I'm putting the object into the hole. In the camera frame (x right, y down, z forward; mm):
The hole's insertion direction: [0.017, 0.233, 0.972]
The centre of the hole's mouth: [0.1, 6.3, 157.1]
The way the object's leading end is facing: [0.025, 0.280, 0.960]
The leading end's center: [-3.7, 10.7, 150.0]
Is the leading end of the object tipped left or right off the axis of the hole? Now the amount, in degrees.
0°
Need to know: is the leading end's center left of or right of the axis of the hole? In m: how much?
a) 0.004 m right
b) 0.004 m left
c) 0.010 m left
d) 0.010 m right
b
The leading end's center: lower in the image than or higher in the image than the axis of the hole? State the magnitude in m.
lower, 0.006 m
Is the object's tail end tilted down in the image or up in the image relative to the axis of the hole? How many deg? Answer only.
up, 3°
